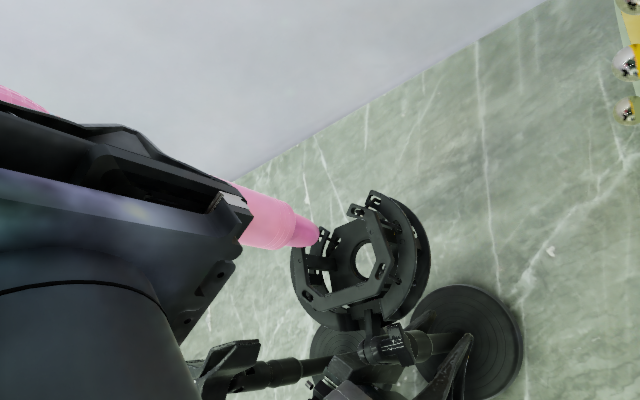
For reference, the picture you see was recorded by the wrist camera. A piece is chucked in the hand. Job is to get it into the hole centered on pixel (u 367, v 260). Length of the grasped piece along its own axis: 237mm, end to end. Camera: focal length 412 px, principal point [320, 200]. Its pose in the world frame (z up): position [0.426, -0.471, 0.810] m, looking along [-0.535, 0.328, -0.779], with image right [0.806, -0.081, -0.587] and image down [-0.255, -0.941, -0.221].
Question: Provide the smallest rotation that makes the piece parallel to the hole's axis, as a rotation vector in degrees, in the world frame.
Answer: [1, 0, 0]
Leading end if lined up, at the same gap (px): [328, 251]
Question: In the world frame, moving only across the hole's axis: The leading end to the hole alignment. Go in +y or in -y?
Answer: -y
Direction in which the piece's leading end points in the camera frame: [0.59, 0.23, 0.77]
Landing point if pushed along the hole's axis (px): [350, 245]
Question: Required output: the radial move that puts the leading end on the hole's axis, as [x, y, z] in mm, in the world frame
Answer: [13.4, -14.7, 0.0]
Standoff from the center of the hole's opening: 53.5 mm
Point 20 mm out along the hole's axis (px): [353, 257]
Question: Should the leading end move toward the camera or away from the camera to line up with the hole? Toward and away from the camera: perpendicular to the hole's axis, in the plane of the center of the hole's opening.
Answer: Toward
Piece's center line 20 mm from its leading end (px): [292, 229]
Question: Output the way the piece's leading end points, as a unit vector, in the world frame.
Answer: [0.00, -0.02, -1.00]
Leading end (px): [310, 234]
